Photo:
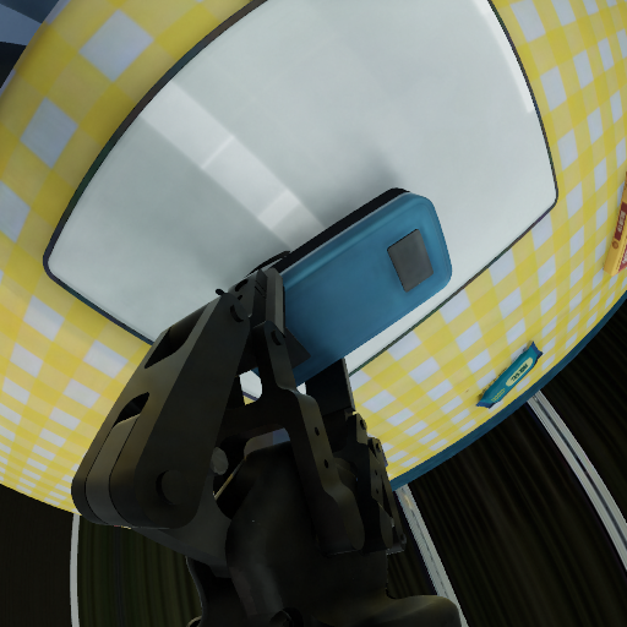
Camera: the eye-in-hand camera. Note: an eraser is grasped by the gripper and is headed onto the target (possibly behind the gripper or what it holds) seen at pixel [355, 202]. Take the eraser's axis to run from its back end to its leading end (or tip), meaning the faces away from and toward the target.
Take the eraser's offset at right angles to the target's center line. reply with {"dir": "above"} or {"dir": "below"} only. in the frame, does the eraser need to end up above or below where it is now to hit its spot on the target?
{"dir": "above"}

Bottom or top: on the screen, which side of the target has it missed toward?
bottom
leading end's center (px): (333, 282)

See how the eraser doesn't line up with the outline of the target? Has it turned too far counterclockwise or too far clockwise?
clockwise

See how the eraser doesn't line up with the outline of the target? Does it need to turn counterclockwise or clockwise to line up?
counterclockwise
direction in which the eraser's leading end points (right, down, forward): [-0.29, -0.53, 0.79]

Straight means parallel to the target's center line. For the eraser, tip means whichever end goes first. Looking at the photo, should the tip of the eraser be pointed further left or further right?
It should be pointed further right.

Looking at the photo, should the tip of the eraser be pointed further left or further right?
It should be pointed further right.

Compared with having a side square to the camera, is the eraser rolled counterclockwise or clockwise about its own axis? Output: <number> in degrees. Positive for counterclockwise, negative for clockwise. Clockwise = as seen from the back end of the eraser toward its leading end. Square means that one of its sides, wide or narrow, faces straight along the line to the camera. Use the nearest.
-4
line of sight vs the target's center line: 27°

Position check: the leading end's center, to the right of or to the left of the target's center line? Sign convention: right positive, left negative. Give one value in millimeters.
-19.1

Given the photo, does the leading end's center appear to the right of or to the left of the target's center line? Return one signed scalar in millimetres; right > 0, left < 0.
-19.1

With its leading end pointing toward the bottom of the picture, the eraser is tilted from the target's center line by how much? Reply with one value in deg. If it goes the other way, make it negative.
4

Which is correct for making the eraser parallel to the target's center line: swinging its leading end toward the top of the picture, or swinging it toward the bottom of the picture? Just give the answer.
up
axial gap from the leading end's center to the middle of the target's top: 24.5 mm
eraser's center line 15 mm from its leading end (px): (344, 296)
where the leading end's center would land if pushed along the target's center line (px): (320, 260)
